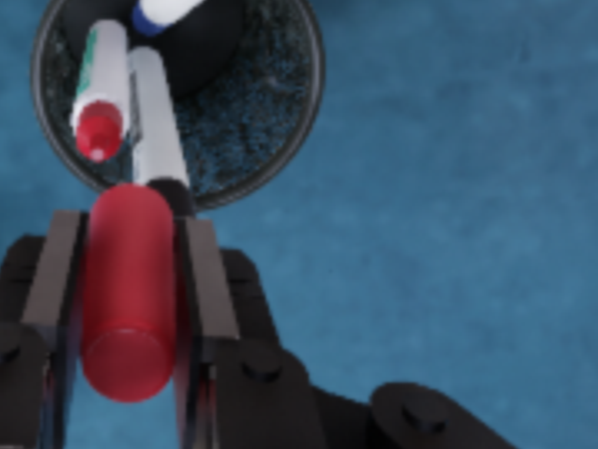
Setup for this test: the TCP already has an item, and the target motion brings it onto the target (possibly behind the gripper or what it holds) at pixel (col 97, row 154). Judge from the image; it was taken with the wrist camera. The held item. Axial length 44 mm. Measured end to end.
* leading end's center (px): [131, 222]
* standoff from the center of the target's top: 29 mm
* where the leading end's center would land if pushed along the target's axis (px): [125, 165]
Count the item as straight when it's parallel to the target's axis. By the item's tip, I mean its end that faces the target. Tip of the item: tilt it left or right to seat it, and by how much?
Left by 3.6°
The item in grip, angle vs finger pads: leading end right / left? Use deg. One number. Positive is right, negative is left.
-0.1
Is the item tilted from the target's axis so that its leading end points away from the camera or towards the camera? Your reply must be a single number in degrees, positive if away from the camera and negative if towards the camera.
0.7
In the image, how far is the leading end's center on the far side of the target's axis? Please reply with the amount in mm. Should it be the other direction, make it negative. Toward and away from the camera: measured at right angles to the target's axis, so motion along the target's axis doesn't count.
3
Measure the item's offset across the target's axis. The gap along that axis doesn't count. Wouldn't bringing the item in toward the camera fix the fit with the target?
Yes
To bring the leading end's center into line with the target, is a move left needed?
yes
